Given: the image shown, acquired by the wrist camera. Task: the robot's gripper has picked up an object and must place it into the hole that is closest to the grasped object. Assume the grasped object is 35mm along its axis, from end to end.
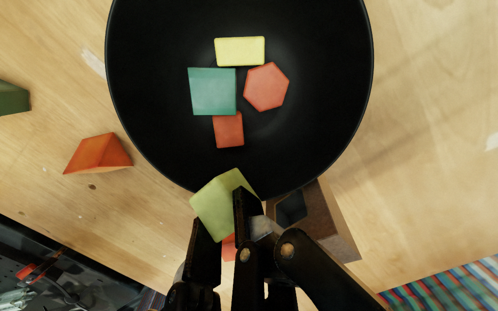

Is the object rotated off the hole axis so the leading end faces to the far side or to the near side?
near side
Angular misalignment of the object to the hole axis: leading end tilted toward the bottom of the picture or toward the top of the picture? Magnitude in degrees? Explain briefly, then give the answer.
Leading end at (241, 222)
30 mm back along its center line: (217, 187)
If it were straight, that would be at (209, 197)
The difference has a component of 10.4 px toward the top of the picture
At about 1.52 px/mm, that's 10.4 / 1.52 = 6.8 mm
Its back end leans asin(6.8 / 30) = 13° that way, so its leading end points toward the bottom of the picture
=> 13° down
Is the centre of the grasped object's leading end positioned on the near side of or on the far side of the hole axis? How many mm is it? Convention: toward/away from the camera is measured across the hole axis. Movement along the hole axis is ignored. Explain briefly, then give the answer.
Leading end at (241, 222), hole at (289, 209)
Gap along the axis ≈ 35.3 mm
Pushed straight in, it lands at (272, 246)
Its miss has a component of 7.9 px to the near side
Scale that way ≈ 0.91 px/mm
Offset = 7.9 / 0.91 = 8.7 mm
=> 8.7 mm to the near side
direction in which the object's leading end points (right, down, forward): [0.60, 0.79, -0.14]
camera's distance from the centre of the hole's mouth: 15.3 cm
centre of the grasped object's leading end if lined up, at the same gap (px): (263, 184)
